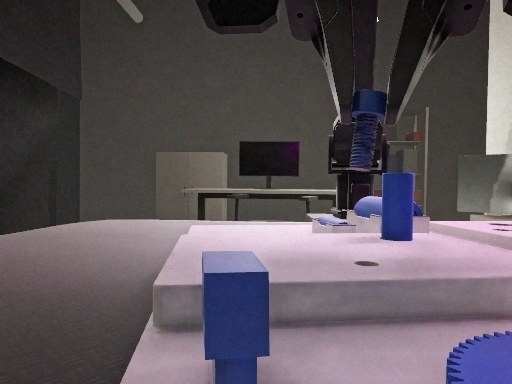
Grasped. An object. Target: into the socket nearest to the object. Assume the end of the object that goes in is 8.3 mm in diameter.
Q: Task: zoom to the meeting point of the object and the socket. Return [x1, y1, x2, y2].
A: [242, 50, 512, 320]
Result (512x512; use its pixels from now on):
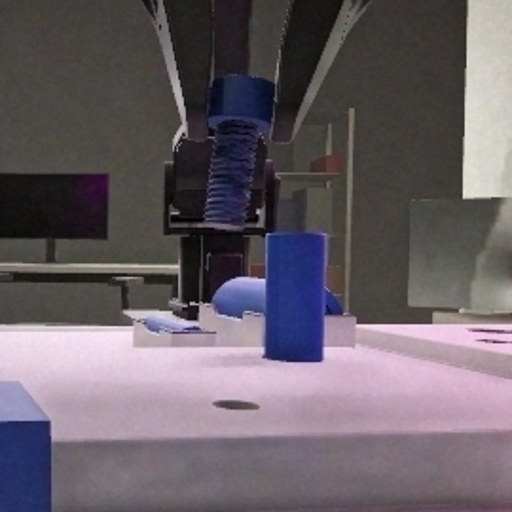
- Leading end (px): (223, 226)
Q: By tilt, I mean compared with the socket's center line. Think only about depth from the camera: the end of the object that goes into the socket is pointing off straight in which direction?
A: Toward the camera
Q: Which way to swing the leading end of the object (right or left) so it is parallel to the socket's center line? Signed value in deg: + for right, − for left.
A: 7
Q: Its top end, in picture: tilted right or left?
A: right
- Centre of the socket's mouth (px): (236, 404)
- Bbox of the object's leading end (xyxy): [202, 222, 245, 230]
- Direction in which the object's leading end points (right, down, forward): [-0.16, 0.99, -0.04]
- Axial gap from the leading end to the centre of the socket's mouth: 35.2 mm
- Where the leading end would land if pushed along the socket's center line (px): (220, 405)
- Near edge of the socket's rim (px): (236, 409)
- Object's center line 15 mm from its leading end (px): (235, 151)
